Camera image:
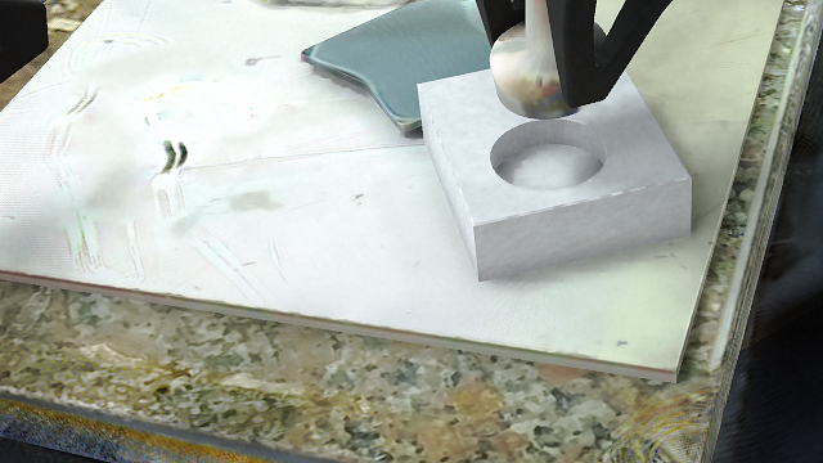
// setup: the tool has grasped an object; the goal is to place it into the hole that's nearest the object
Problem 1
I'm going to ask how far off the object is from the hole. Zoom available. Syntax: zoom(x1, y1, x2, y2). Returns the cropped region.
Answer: zoom(410, 0, 730, 320)
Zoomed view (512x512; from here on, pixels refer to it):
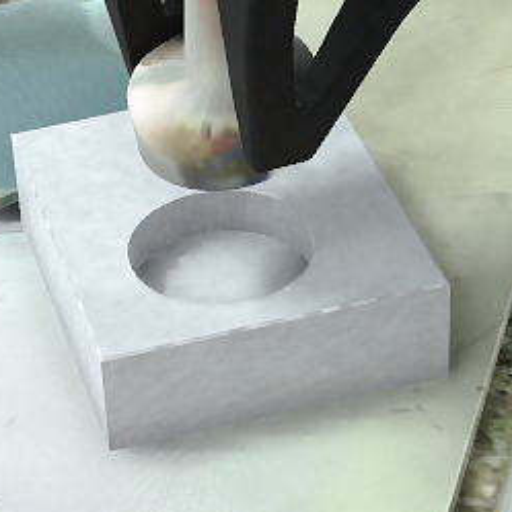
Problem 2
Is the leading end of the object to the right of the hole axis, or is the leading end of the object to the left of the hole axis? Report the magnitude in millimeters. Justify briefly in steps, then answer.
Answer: Bottom at (230, 130), hole at (220, 246)
Gap along the axis ≈ 27.0 mm
Pushed straight in, it lands at (236, 238)
Its miss has a component of 15.8 px to the right
Scale that way ≈ 4.89 px/mm
Offset = 15.8 / 4.89 = 3.2 mm
Answer: Right, 3.2 mm
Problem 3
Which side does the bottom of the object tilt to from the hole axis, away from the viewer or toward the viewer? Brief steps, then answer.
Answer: Bottom at (230, 130)
30 mm back along its center line: (206, 11)
If it were straight, that would be at (223, 0)
The difference has a component of 8.1 px toward the viewer
At about 2.81 px/mm, that's 8.1 / 2.81 = 2.9 mm
Its upper end leans asin(2.9 / 30) = 6° that way, so its bottom points away from the viewer
Answer: Away
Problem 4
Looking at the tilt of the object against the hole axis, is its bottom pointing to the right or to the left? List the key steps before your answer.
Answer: Bottom at (230, 130)
30 mm back along its center line: (206, 11)
If it were straight, that would be at (223, 0)
The difference has a component of 17.8 px to the left
At about 5.28 px/mm, that's 17.8 / 5.28 = 3.4 mm
Its upper end leans asin(3.4 / 30) = 7° that way, so its bottom points to the right
Answer: Right
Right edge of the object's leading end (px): (323, 116)
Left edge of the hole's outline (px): (127, 251)
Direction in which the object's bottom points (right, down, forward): [0.22, 0.68, 0.70]
